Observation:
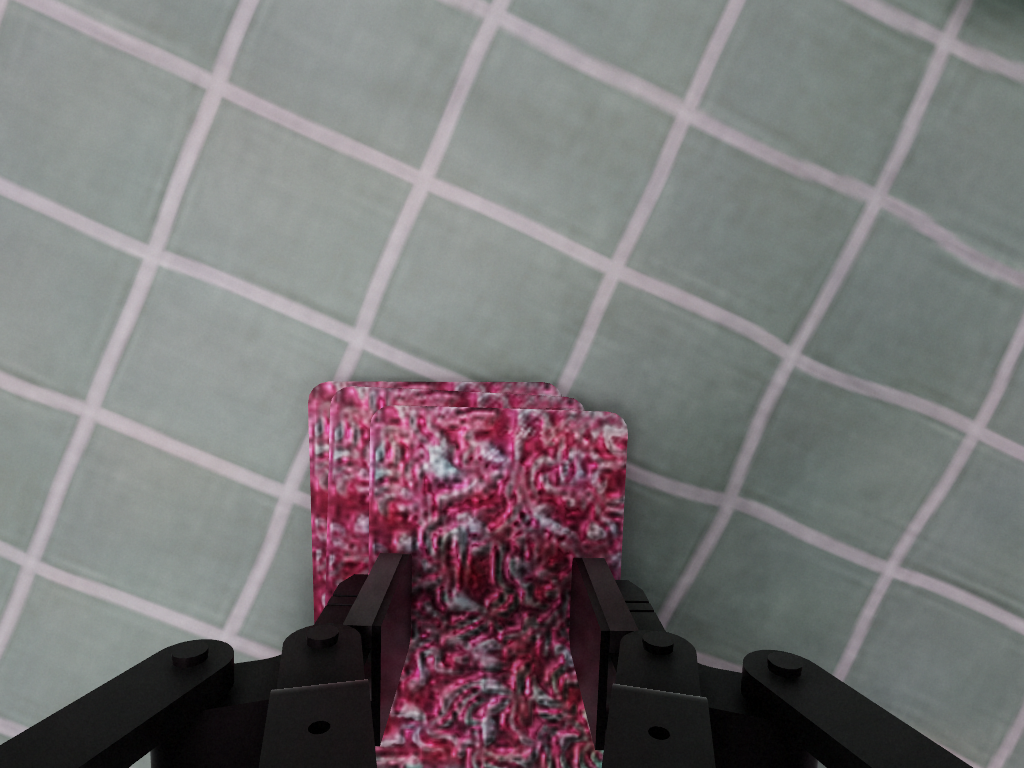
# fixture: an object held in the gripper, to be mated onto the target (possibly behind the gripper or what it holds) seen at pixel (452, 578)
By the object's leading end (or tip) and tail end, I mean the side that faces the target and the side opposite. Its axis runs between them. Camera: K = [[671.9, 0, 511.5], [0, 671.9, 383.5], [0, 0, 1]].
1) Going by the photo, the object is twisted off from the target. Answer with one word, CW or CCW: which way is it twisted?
CCW

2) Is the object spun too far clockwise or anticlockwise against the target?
anticlockwise

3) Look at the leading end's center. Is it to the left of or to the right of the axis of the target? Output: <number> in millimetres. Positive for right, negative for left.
-0.6

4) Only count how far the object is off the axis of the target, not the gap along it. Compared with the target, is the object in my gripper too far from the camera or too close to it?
It's too far from the camera.

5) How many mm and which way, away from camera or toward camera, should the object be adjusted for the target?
3.3 mm toward the camera.

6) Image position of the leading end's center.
x=448, y=595

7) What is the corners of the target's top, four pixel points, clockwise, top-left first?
x=331, y=383, x=590, y=397, x=563, y=757, x=320, y=751

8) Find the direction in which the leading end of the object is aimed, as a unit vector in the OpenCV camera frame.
[-0.05, -0.11, 0.99]

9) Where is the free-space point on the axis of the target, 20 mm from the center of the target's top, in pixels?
x=448, y=619

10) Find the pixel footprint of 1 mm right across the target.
4.4

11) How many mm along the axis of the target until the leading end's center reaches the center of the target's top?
1.6 mm

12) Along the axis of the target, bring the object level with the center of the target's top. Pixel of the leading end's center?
x=448, y=592

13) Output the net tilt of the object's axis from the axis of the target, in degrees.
0.8
